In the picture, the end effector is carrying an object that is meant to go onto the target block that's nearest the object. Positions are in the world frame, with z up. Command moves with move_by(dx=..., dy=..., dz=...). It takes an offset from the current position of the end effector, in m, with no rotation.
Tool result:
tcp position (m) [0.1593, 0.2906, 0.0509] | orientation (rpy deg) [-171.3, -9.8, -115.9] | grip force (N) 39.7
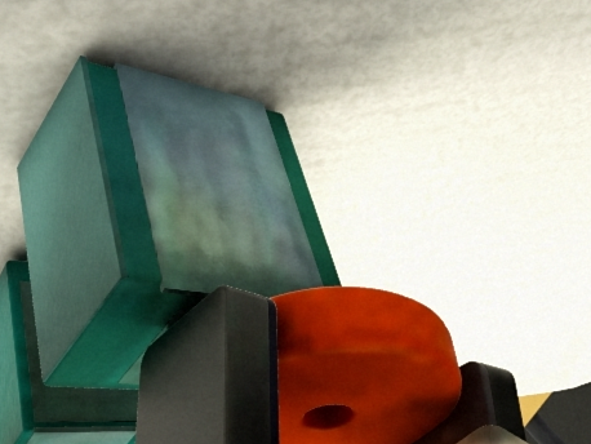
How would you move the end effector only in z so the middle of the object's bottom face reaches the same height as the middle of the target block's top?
move_by(dx=0.0000, dy=0.0000, dz=-0.0055)
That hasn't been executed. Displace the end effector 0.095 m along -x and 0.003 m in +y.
move_by(dx=-0.0950, dy=0.0030, dz=0.0000)
